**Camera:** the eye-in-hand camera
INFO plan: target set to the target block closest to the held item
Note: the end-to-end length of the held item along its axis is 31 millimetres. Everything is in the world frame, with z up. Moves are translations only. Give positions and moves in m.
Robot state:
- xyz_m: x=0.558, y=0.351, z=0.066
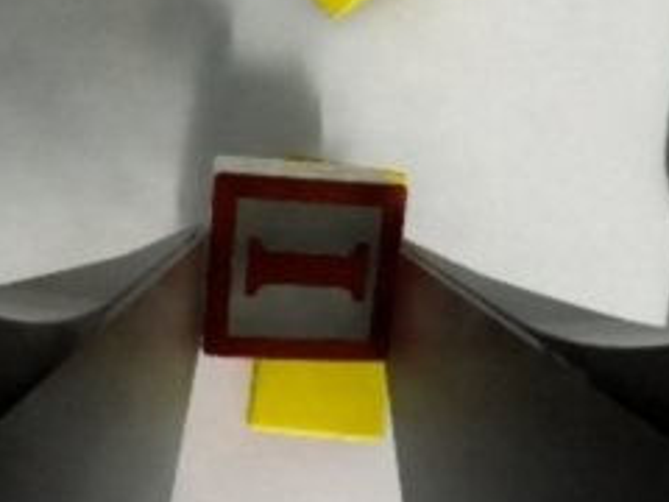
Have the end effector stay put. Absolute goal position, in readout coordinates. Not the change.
x=0.558, y=0.351, z=0.066
